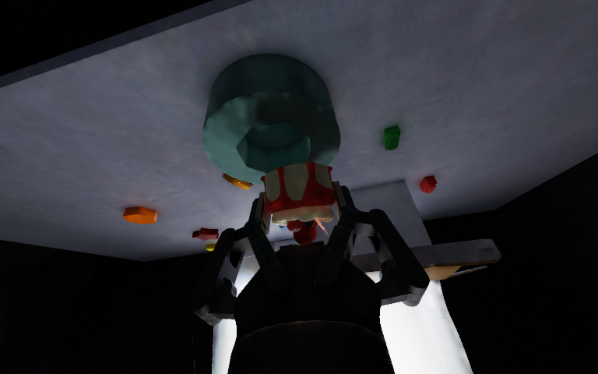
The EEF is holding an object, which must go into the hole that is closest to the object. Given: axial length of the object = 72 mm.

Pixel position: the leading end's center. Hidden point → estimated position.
(296, 175)
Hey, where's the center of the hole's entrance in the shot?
(274, 152)
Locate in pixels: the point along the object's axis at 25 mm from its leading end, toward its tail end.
(299, 200)
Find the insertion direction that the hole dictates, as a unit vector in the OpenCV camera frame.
[-0.10, -0.87, 0.49]
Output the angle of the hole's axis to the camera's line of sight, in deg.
50
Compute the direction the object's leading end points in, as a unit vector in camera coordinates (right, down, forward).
[-0.14, -0.97, 0.22]
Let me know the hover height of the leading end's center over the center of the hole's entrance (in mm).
19.4
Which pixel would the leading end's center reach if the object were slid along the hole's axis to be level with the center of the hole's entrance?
(294, 159)
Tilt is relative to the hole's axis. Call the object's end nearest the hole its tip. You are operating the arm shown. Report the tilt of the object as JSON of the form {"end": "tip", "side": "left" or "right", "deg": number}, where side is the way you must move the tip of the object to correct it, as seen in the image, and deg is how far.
{"end": "tip", "side": "right", "deg": 3}
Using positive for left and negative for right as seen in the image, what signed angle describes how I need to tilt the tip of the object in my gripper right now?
-3°
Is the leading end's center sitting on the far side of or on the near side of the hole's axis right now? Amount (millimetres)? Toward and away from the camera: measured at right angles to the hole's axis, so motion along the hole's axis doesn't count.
12.8 mm to the far side
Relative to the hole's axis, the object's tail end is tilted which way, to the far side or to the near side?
far side
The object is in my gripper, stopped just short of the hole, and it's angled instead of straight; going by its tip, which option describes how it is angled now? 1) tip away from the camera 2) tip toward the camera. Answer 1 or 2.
2
